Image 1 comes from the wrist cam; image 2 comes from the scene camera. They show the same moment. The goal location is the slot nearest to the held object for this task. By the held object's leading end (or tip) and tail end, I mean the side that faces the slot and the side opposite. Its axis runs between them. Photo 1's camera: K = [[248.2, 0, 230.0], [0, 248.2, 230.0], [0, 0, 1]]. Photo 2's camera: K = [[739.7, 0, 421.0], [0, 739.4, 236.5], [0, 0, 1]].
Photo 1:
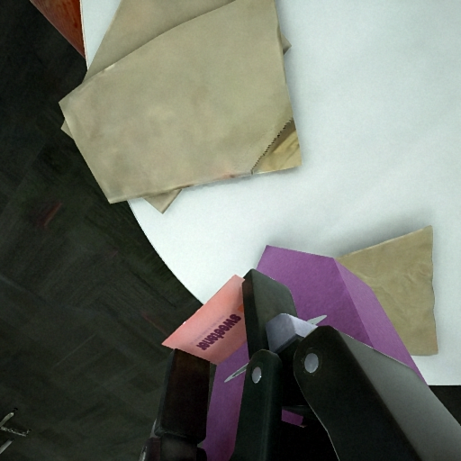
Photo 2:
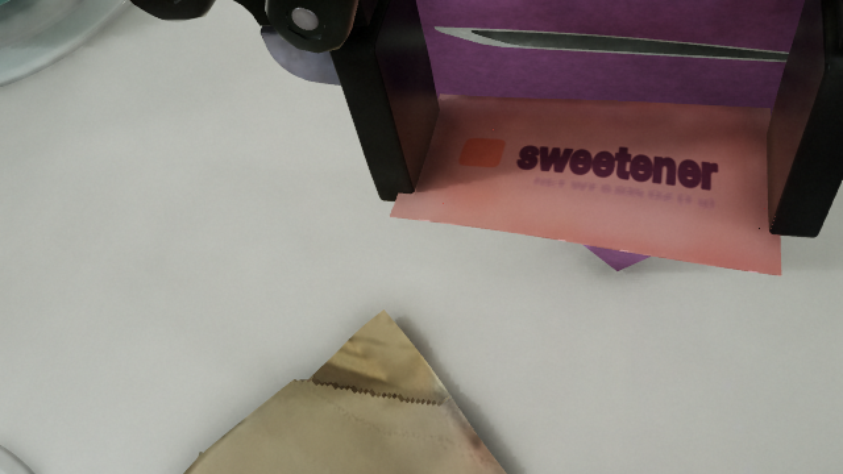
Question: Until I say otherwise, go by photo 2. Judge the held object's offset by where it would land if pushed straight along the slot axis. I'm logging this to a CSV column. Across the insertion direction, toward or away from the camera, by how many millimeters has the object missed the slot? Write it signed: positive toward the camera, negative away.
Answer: 2
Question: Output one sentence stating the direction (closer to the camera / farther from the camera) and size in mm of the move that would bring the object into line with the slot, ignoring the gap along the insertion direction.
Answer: Move it 2 mm farther from the camera.
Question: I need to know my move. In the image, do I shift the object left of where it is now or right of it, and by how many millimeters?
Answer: Right of it, 4 mm
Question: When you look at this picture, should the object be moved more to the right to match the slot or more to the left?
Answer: right
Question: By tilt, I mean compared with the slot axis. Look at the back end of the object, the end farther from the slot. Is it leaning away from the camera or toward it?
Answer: Toward it
